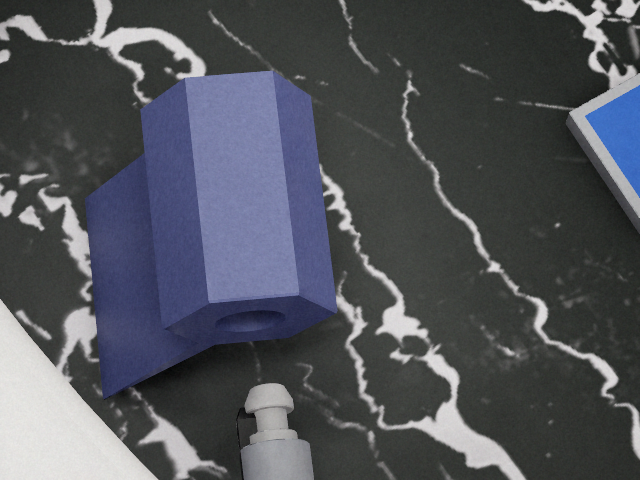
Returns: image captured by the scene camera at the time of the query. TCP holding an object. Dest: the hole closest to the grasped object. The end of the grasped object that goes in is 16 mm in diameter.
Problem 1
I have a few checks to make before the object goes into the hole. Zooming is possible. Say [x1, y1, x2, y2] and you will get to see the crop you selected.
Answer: [150, 250, 380, 480]
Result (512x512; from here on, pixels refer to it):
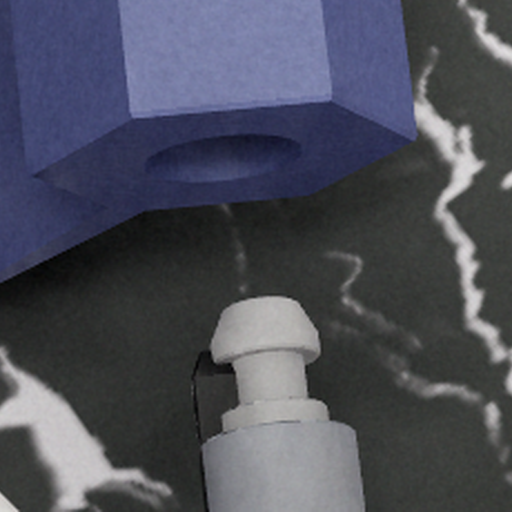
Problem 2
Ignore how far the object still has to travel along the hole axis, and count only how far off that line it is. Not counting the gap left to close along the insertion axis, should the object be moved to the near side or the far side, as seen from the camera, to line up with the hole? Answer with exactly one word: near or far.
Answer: far
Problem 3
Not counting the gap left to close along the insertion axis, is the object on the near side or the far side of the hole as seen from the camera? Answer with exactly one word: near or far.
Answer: near
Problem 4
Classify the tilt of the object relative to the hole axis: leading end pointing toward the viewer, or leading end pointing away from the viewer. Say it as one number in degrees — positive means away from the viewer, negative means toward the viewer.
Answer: 1
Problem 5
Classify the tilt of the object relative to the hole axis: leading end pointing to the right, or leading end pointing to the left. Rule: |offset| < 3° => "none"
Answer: none
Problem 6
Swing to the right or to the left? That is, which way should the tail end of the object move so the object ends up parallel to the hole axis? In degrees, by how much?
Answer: 0°
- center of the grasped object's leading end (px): (260, 306)
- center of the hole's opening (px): (223, 158)
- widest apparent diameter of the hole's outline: 160 px
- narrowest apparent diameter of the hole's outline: 44 px
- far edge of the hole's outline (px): (226, 180)
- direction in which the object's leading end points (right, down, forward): [-0.12, -0.94, 0.32]
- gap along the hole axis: 17.9 mm
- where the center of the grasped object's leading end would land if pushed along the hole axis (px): (241, 138)
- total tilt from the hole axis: 1°
